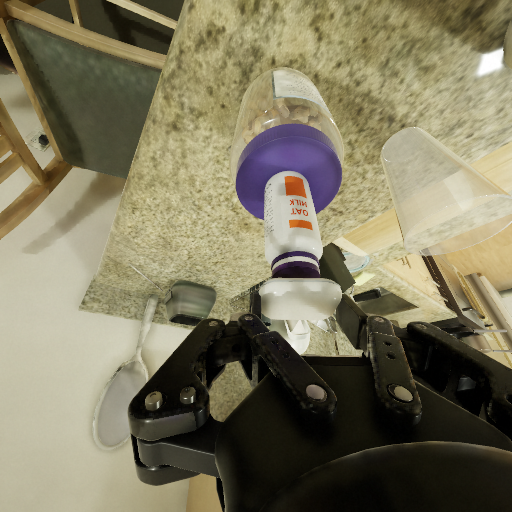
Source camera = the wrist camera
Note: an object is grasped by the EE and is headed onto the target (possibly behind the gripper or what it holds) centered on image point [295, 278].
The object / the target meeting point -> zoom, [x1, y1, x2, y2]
[260, 250, 360, 350]
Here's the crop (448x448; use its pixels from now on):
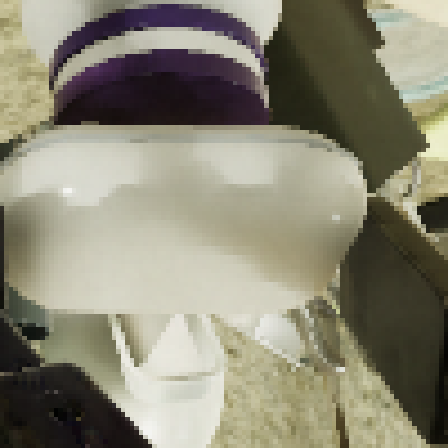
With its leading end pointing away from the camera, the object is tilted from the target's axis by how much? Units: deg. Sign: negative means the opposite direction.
8
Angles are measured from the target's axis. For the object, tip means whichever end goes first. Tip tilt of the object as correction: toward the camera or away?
As correction, the tip should be tilted 8° toward the camera.
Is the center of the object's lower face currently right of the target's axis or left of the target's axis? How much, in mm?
Right, 0.2 mm
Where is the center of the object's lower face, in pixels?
(166, 177)
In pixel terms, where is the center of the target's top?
(159, 128)
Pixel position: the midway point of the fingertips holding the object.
(166, 234)
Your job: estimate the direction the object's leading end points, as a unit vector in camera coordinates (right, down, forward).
[0.03, -0.76, 0.65]
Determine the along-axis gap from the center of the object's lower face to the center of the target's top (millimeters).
9.6 mm
